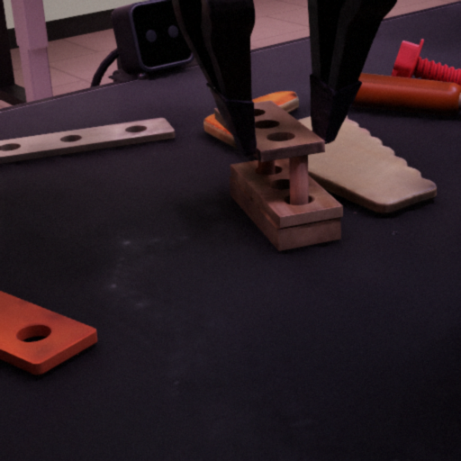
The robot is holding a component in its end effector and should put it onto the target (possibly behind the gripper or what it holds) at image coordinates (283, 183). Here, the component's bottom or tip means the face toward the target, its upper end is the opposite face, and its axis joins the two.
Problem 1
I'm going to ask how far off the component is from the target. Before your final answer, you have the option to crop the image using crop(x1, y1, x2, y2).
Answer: crop(190, 50, 400, 260)
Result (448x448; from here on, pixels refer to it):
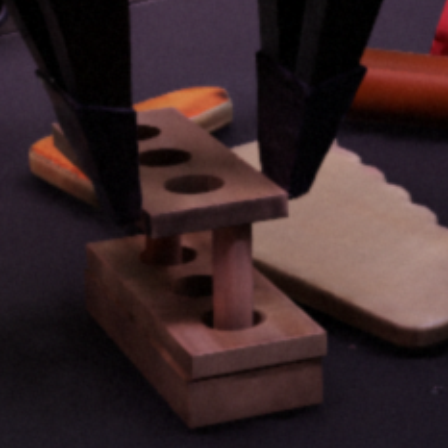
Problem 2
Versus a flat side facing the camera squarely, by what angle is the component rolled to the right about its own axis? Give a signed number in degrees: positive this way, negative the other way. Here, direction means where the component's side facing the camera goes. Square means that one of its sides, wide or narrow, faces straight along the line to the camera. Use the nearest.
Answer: 18
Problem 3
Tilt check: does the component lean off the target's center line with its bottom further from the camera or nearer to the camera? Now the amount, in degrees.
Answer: 1° nearer
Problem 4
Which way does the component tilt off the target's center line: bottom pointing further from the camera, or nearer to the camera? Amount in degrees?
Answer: 1° nearer
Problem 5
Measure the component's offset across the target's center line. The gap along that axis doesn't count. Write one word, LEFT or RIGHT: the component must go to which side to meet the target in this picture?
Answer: RIGHT
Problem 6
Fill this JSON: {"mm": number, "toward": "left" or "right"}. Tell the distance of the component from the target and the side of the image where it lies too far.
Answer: {"mm": 6.6, "toward": "left"}
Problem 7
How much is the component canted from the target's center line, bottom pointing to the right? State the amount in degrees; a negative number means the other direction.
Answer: 0
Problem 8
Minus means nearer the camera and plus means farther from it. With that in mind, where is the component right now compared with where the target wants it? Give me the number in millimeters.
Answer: +6.2 mm
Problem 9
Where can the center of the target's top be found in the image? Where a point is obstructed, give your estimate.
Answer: [199, 284]
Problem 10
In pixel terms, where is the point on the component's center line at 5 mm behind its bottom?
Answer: [162, 157]
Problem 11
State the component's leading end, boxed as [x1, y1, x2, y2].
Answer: [53, 128, 288, 239]
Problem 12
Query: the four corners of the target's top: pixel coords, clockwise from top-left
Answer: [83, 243], [206, 223], [329, 331], [190, 356]
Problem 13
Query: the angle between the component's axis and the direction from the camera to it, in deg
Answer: 72
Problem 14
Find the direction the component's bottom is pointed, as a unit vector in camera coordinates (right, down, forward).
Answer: [0.06, 0.92, 0.39]
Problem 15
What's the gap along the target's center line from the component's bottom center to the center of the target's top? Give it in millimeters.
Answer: 21.7 mm
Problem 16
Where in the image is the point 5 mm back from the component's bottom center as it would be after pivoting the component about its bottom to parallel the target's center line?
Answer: [162, 157]
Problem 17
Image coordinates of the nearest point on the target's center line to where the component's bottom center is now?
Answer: [195, 188]
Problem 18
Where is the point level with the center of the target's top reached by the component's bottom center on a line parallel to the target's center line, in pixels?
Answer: [167, 275]
